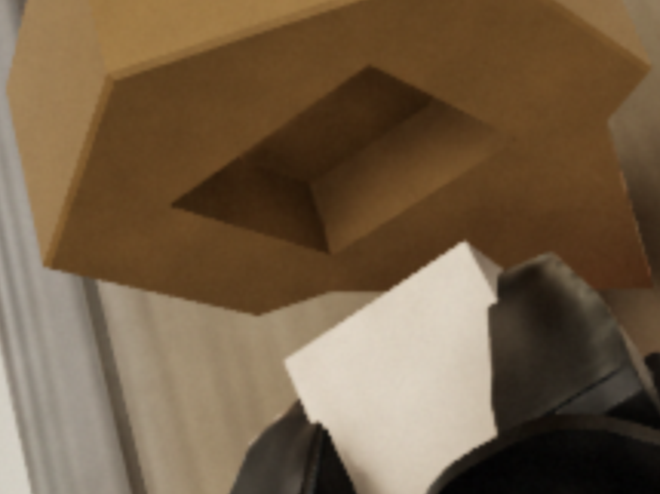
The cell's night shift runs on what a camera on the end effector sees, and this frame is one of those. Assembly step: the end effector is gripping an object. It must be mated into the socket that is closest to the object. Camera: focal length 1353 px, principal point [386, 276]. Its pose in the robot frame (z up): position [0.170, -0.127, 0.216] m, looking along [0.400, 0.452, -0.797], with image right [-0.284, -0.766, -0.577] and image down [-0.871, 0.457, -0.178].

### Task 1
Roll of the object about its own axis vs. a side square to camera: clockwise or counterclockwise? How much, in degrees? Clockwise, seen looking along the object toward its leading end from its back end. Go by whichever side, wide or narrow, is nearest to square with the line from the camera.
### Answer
counterclockwise, 15°
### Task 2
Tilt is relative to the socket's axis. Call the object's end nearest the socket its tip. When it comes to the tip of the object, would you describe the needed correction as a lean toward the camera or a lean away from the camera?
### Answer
Toward
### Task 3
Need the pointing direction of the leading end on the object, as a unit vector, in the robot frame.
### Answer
[0.99, 0.15, 0.01]
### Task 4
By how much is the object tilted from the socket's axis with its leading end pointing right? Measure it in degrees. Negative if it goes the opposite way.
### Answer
-8
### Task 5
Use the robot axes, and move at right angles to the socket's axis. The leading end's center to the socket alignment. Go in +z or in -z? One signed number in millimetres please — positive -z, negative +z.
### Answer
-21.3
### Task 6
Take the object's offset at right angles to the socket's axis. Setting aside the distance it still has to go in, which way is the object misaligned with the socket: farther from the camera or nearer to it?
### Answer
Farther
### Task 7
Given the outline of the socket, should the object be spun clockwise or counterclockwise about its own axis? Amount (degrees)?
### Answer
counterclockwise, 11°
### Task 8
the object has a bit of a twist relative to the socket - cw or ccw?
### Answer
cw
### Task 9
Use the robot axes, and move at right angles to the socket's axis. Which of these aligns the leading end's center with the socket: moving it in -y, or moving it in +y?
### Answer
-y
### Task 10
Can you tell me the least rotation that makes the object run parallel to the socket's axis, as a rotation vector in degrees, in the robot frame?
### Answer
[0, 1, -8]
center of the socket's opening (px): [348, 171]
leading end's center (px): [418, 327]
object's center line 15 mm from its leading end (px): [465, 422]
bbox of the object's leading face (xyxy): [281, 238, 542, 402]
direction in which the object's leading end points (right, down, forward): [-0.40, -0.80, 0.45]
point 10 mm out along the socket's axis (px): [371, 241]
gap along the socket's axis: 13.6 mm
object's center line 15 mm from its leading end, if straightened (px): [452, 429]
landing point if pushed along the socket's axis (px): [389, 241]
